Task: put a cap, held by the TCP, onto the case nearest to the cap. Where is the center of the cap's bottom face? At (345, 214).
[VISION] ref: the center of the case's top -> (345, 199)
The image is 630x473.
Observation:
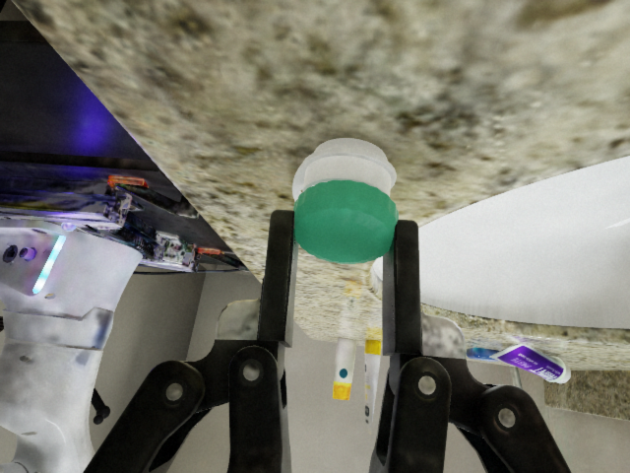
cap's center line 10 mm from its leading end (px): (342, 242)
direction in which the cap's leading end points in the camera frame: [0.13, -0.82, 0.56]
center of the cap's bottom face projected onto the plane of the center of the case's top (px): (347, 199)
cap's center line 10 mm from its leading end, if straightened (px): (341, 246)
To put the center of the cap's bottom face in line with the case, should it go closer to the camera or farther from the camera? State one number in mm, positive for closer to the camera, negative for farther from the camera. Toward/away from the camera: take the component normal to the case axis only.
-0.1
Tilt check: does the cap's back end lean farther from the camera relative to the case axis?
no
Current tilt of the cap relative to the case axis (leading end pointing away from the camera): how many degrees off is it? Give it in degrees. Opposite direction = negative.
15
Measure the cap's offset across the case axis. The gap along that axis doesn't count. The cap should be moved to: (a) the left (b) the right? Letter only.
a
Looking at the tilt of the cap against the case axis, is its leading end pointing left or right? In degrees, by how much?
left, 1°
